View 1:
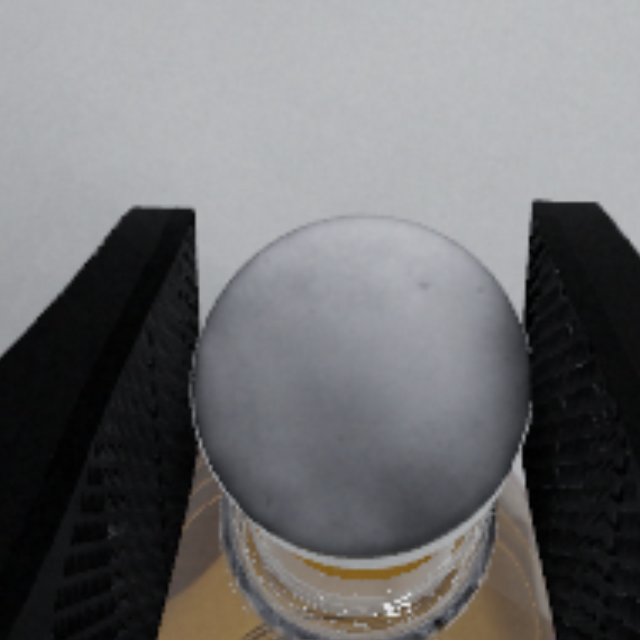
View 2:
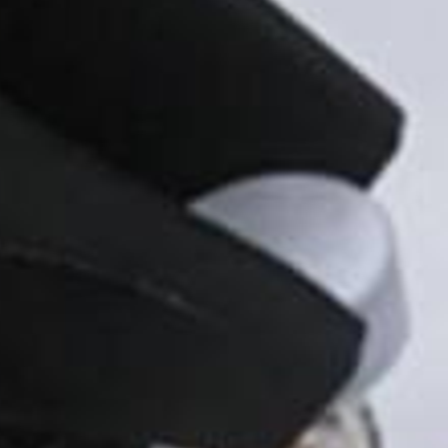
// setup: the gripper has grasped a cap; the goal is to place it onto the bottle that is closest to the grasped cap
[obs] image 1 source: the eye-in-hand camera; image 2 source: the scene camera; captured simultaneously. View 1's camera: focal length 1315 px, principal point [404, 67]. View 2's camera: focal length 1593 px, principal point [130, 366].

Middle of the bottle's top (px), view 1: [365, 462]
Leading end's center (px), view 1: [365, 401]
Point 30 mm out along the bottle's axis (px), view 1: [382, 336]
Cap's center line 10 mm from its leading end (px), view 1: [362, 379]
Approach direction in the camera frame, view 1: [-0.07, 0.59, 0.81]
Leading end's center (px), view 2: [284, 334]
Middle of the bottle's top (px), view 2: [264, 386]
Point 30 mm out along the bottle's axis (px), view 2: [253, 210]
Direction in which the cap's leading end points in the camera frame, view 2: [0.27, 0.71, 0.65]
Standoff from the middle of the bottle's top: 0.0095 m
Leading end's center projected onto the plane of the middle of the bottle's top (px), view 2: [286, 385]
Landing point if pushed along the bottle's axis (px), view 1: [361, 437]

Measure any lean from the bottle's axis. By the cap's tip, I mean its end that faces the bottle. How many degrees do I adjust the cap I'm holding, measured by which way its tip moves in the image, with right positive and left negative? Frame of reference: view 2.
-10°

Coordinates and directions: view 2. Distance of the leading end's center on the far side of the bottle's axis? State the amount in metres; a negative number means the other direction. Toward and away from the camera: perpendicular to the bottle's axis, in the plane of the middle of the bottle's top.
-0.0001

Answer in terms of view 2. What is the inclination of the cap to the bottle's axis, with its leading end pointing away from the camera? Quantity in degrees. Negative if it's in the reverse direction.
-7

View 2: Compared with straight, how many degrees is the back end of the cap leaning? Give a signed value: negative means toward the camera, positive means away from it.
+7°
